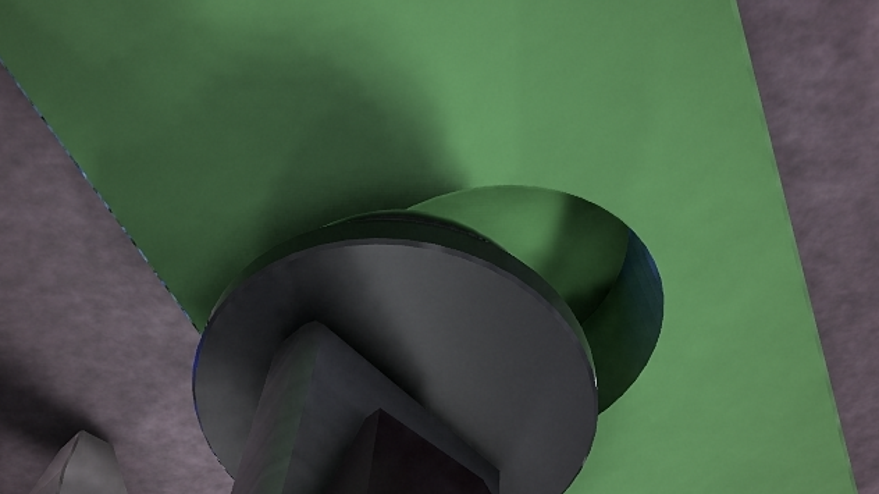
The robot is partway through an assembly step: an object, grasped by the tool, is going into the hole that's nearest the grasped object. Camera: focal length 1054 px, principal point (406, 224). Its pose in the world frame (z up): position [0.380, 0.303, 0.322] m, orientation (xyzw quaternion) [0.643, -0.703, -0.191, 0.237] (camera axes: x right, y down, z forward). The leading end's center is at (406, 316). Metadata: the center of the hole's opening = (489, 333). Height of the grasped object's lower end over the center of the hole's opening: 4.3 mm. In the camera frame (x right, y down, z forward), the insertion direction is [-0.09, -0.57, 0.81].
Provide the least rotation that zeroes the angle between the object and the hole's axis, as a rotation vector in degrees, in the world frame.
[10, -5, 0]

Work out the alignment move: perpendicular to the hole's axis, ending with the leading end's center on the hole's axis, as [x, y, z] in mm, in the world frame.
[-6.6, -7.6, 0.0]

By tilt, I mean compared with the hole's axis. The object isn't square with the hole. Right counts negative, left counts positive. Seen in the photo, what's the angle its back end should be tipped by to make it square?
-9.2°

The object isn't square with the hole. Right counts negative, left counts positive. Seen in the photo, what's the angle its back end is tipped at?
9.2°

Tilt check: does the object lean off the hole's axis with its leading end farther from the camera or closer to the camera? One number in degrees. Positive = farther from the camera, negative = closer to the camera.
5.5

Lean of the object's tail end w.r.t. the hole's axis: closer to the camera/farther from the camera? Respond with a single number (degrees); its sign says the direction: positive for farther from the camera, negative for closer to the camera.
-5.5

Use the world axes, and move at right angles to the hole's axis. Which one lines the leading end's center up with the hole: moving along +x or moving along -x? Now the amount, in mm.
6.6 mm -x

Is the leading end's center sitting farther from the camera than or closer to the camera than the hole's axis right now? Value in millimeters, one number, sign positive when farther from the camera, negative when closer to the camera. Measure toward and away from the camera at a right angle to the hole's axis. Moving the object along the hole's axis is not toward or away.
-7.3

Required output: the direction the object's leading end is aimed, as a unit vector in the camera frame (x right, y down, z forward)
[0.09, -0.52, 0.85]

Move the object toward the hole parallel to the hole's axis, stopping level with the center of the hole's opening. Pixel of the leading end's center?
(401, 285)
